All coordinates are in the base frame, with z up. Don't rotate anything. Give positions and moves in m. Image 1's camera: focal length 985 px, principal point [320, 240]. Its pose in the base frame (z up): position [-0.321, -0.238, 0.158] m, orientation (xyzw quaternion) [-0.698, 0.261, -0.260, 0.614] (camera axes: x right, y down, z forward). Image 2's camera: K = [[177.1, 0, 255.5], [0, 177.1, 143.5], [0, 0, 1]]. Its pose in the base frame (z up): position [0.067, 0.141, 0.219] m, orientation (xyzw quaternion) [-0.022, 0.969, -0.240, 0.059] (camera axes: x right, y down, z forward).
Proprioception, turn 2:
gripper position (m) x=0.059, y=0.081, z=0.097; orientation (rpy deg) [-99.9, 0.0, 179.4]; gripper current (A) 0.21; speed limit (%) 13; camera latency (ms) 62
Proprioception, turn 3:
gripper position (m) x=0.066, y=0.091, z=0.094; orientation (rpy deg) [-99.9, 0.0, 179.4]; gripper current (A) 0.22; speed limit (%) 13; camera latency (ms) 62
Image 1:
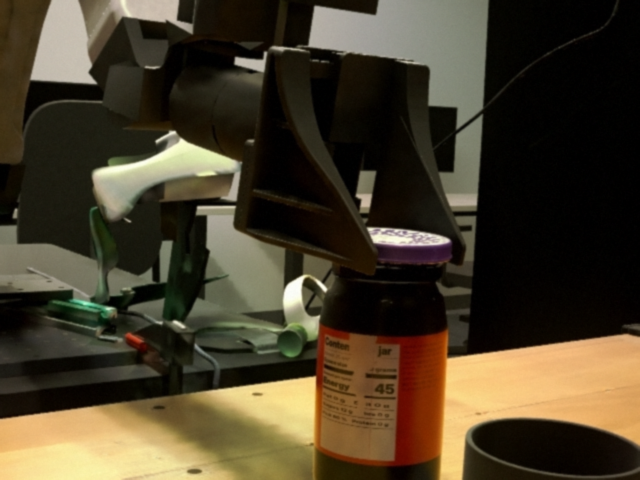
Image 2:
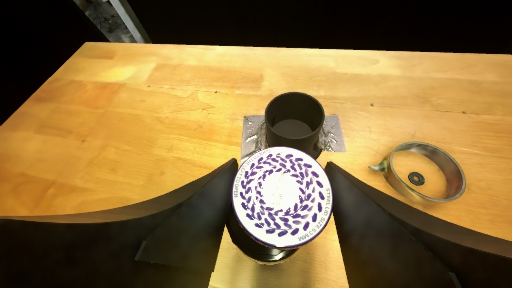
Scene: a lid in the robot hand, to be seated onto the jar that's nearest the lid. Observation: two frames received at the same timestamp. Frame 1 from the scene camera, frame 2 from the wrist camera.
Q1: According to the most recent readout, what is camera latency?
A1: 62 ms
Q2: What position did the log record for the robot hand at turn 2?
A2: x=0.059, y=0.081, z=0.097
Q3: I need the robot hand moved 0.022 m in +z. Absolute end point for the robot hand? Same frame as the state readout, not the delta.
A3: x=0.066, y=0.091, z=0.116
